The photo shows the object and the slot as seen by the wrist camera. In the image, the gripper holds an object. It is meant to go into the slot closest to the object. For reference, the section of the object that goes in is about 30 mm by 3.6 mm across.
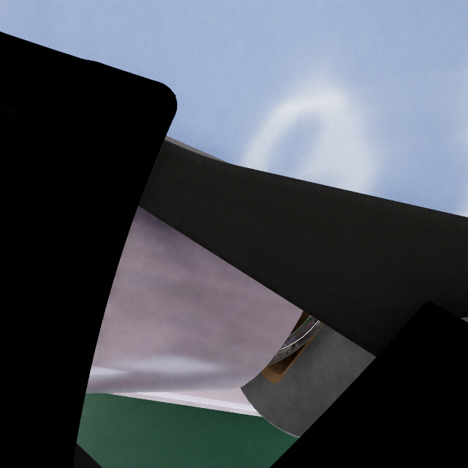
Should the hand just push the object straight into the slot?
Not yet. Tilt the object's rear end 4° nearer to the camera, pivoting on its leading end. Roll it 2° clockwise, as seen from its rear end. Shift the object 0.004 m further from the camera. Then push it straight in.
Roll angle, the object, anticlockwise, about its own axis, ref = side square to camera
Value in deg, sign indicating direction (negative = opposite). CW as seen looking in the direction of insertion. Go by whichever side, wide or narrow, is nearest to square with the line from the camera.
-33
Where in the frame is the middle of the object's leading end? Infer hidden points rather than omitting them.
[322, 318]
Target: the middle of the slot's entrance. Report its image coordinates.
[309, 315]
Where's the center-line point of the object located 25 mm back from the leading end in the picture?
[247, 308]
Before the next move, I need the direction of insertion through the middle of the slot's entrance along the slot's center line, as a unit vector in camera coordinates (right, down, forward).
[0.66, 0.19, 0.73]
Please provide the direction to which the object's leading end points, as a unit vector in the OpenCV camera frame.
[0.71, 0.20, 0.68]
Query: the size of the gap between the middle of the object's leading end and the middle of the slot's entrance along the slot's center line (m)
0.001
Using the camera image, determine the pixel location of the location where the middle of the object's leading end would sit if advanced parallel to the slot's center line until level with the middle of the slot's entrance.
[323, 318]
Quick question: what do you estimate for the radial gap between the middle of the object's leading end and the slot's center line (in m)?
0.004
